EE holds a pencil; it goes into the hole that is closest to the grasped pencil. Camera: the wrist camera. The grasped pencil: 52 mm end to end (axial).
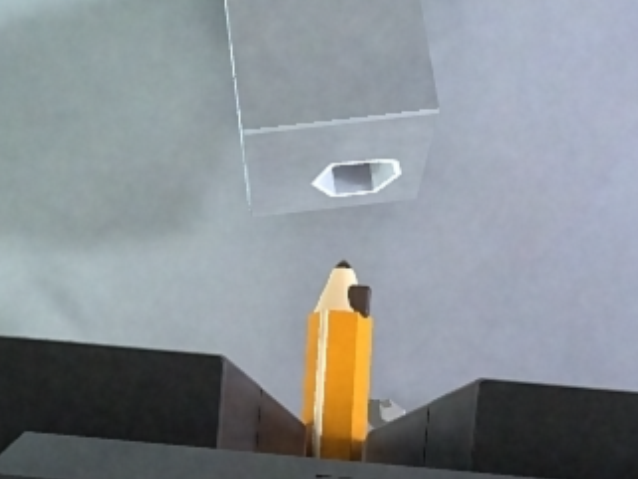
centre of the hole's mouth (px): (357, 177)
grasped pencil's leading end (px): (344, 255)
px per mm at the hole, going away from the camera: 2.3
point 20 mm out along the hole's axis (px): (374, 290)
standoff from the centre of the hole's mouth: 15 mm
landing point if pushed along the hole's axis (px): (331, 169)
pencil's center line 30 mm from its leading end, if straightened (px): (370, 439)
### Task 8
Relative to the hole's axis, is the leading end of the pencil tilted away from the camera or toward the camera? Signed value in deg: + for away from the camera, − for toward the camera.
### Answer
-4
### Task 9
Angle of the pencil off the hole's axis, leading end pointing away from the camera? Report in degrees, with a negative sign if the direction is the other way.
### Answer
-4
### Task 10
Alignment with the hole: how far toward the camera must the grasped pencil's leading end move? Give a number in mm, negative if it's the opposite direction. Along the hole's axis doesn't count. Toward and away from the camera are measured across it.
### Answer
-5
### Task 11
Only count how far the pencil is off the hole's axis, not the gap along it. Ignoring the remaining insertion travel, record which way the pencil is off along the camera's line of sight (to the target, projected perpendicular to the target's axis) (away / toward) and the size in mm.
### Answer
Toward, 5 mm
